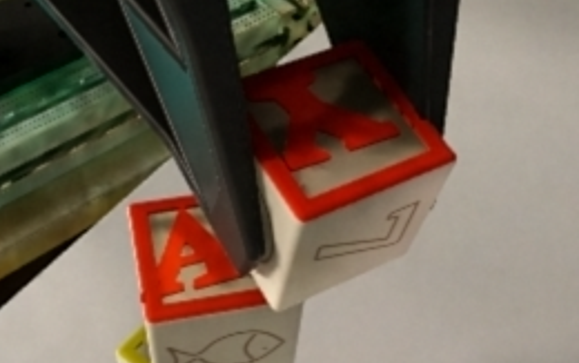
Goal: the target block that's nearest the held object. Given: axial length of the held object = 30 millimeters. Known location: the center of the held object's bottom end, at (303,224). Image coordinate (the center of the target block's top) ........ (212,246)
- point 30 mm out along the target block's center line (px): (210,131)
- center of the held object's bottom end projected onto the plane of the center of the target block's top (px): (302,231)
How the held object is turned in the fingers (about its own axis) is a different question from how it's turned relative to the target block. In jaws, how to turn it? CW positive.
+7°
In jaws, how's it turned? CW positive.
-7°
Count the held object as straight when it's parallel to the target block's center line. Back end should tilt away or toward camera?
away
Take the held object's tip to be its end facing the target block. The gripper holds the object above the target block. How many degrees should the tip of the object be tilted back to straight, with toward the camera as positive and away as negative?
+6°
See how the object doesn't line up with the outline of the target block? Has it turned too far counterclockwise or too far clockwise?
counterclockwise
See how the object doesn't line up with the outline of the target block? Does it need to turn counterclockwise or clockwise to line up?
clockwise
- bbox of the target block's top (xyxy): [124, 180, 308, 324]
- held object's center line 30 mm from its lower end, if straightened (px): (321,105)
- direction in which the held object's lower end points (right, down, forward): [-0.08, 0.51, 0.86]
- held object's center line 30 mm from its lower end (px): (332,120)
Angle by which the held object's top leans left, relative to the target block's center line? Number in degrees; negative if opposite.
-4
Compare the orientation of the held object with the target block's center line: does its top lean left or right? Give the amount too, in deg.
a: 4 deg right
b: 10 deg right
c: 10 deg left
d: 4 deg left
a
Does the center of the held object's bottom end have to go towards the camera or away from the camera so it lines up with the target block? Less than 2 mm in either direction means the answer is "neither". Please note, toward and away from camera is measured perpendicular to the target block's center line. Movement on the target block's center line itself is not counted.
towards
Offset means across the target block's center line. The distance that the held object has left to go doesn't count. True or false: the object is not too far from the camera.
False
